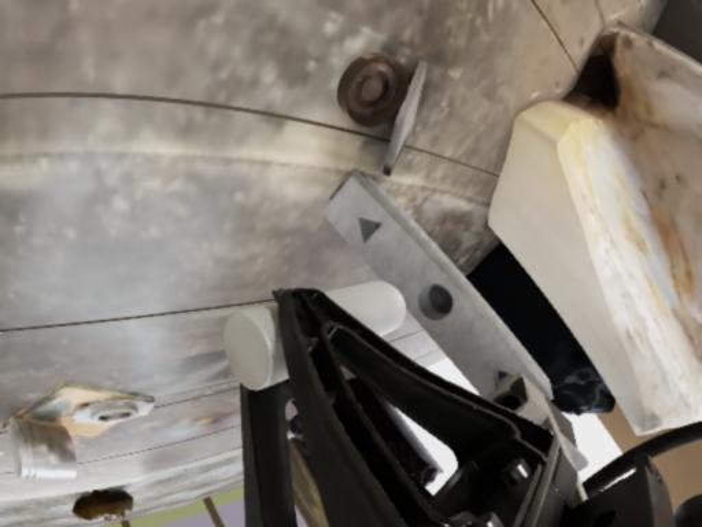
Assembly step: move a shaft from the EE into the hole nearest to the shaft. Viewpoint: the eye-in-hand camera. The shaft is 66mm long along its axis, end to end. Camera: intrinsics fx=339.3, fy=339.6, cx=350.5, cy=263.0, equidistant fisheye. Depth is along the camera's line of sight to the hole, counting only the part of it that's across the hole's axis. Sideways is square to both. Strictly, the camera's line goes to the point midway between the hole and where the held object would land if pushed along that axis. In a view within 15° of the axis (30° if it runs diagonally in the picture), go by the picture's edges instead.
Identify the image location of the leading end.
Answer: (383, 306)
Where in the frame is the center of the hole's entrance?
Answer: (434, 301)
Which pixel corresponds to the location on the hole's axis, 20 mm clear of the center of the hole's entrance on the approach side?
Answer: (425, 306)
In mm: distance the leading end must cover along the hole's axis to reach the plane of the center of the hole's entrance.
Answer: Unclear from this far: probably 69 to 90 mm. A closer look would settle it.
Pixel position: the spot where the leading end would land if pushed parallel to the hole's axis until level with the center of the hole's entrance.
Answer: (430, 290)
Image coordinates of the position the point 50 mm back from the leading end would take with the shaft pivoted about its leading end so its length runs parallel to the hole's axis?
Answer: (308, 329)
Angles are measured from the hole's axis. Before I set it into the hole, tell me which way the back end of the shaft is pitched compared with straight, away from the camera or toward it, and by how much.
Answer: Away from the camera by 6°
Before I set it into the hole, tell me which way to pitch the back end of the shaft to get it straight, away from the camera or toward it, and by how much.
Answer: Toward the camera by 6°
